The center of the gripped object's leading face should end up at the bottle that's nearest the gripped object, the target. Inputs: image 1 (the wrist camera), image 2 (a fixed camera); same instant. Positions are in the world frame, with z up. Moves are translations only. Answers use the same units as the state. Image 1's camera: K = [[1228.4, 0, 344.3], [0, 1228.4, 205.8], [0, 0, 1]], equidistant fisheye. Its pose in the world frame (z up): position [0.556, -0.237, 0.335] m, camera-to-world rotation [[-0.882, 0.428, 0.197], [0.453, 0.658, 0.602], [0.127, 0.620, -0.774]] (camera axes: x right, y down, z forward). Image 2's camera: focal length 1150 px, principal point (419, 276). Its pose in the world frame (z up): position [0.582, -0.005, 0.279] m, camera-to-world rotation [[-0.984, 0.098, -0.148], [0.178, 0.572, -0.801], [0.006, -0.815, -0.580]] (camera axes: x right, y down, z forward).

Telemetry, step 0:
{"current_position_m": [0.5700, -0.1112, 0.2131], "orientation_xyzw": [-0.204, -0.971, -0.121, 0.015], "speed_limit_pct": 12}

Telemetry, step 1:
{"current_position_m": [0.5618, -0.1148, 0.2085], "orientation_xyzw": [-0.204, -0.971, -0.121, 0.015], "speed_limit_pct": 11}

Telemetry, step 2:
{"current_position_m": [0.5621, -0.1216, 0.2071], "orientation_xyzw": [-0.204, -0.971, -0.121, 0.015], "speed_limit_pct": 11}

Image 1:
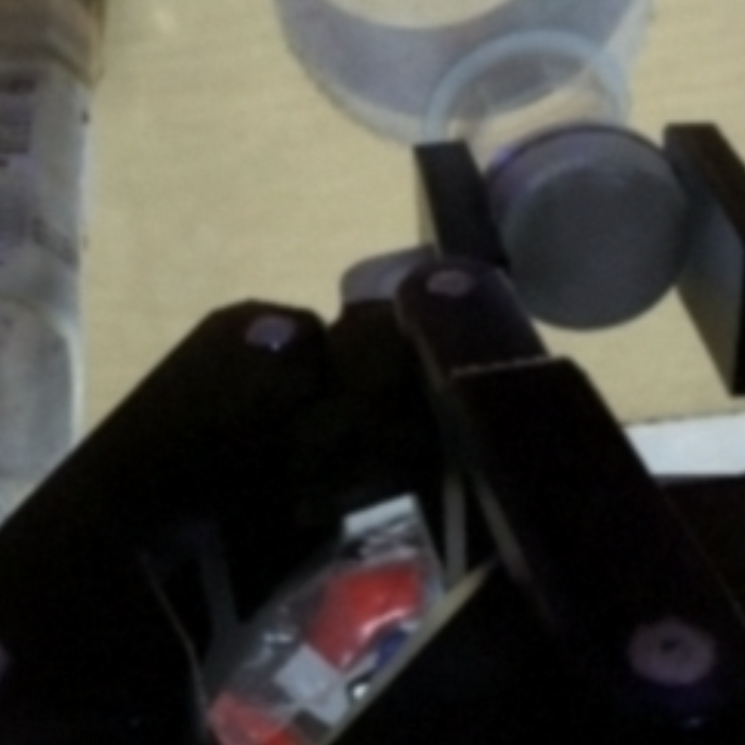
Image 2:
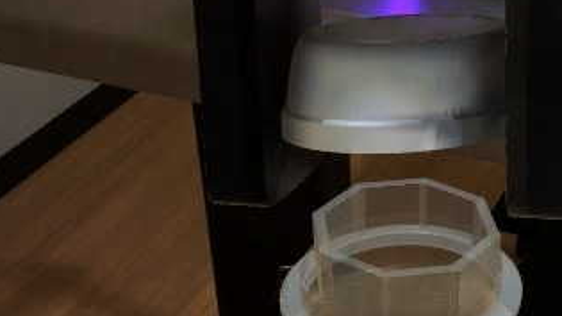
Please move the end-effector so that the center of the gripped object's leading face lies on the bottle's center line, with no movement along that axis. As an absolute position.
[0.5621, -0.1222, 0.2071]
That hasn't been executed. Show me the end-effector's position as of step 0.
[0.5700, -0.1112, 0.2131]
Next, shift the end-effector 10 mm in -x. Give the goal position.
[0.5521, -0.1216, 0.2071]
